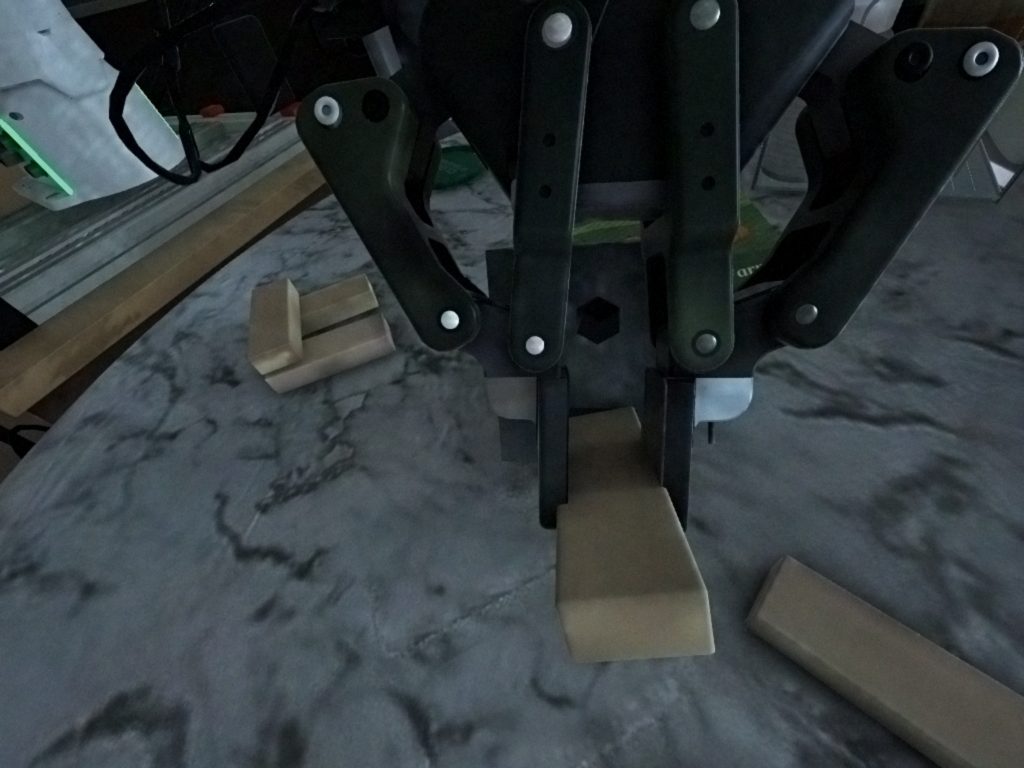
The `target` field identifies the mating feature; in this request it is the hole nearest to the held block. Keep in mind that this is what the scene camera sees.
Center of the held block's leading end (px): [599, 431]
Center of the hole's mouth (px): [597, 429]
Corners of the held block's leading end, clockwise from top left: [558, 418], [633, 405], [640, 443], [566, 455]
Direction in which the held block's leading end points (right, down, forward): [0.11, -0.35, 0.93]
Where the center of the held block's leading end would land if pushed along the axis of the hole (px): [599, 428]
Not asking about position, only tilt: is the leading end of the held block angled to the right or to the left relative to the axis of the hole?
Left
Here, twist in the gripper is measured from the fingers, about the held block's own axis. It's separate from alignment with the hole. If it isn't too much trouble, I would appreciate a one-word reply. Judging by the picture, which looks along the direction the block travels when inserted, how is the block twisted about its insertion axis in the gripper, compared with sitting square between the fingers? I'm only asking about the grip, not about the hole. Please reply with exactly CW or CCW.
CCW
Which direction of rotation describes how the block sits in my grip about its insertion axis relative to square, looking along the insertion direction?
Counterclockwise
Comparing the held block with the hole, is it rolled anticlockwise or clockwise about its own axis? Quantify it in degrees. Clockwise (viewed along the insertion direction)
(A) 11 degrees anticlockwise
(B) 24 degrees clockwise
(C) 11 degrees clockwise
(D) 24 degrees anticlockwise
A
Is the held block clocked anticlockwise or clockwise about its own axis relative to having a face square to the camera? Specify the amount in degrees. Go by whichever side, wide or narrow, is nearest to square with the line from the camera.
Anticlockwise, 1 degree
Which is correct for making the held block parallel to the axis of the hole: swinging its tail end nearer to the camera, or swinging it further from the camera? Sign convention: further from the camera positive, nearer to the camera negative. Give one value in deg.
-1
